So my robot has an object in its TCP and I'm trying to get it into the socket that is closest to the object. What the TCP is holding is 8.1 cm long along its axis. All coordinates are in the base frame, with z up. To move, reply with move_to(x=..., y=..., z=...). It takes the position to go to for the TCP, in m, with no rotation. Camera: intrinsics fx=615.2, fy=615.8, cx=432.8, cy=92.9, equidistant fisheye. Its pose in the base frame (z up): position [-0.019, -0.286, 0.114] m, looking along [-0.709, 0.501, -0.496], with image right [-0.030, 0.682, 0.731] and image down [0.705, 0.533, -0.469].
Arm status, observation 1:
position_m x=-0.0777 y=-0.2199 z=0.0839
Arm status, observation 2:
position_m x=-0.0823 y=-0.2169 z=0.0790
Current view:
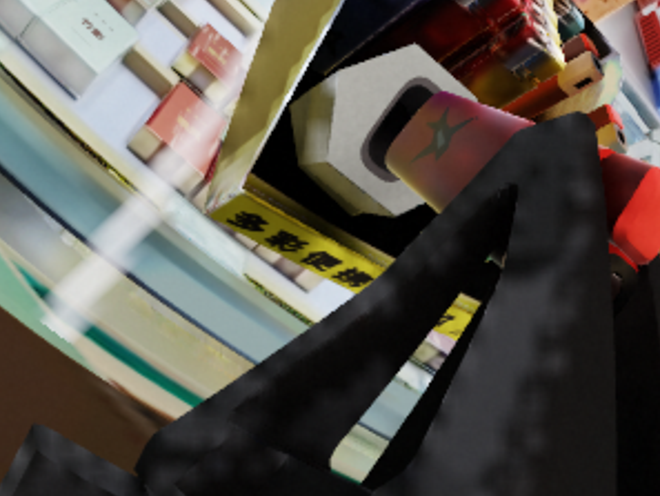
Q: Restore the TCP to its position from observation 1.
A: move_to(x=-0.0777, y=-0.2199, z=0.0839)
